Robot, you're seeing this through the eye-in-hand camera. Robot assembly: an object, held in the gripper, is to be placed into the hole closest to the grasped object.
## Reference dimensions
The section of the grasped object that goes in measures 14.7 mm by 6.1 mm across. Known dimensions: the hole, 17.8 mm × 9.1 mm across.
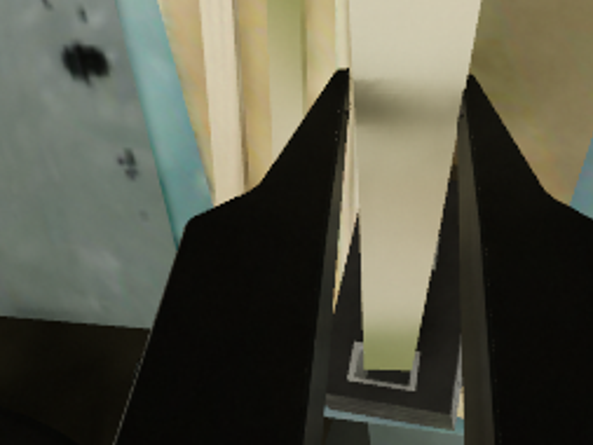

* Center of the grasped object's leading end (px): (387, 359)
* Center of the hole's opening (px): (384, 365)
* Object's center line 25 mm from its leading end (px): (389, 339)
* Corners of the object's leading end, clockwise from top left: (364, 348), (412, 349), (411, 370), (363, 369)
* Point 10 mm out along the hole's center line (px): (380, 358)
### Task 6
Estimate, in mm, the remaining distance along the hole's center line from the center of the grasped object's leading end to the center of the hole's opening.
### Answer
Can't tell exactly when looking along the axis: probably 0 to 15 mm. A look from the side would settle it.
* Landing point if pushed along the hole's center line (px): (390, 364)
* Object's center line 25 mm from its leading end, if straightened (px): (378, 338)
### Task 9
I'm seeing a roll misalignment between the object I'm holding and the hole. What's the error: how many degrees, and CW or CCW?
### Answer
9° CCW
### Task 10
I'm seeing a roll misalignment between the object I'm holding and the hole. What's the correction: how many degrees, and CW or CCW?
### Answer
9° CW
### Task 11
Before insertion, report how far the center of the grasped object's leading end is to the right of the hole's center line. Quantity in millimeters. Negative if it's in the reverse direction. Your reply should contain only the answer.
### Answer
+2.0
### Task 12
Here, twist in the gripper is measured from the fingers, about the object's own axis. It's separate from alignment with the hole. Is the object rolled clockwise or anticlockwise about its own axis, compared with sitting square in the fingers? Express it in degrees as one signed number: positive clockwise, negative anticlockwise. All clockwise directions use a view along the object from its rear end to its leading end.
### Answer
0
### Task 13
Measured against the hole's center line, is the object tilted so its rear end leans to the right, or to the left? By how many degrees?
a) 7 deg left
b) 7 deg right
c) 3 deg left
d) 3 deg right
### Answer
b
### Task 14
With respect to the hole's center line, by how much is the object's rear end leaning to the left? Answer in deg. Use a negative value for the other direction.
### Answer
-7
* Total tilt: 7 deg
